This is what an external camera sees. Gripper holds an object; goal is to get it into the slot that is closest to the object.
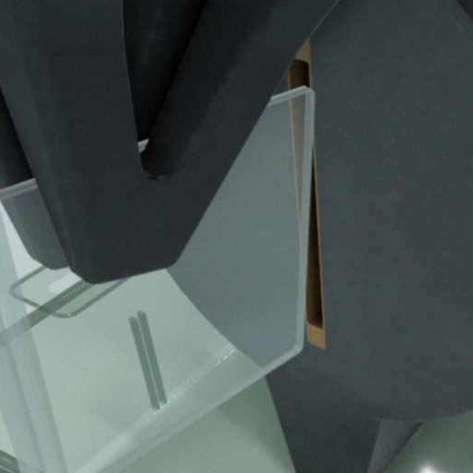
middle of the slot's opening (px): [307, 210]
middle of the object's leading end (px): [305, 234]
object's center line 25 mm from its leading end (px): [192, 292]
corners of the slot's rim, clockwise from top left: [287, 57], [308, 63], [323, 329], [307, 323]
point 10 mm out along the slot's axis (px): [274, 235]
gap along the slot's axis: 9.0 mm
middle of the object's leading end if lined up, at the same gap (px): [278, 233]
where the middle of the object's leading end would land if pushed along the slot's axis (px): [334, 211]

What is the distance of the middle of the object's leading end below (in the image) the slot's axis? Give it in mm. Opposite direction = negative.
2.9

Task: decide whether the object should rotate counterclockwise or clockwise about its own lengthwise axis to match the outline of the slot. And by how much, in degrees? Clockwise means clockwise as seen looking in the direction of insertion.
4 deg counterclockwise

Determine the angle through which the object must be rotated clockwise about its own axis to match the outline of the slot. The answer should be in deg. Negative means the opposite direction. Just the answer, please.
-4

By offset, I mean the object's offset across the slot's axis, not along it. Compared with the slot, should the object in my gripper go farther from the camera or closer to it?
It should go farther from the camera.

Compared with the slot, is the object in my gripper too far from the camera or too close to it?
It's too close to the camera.

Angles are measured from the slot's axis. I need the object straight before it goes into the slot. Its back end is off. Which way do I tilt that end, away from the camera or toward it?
Toward the camera.
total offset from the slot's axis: 6.1 mm
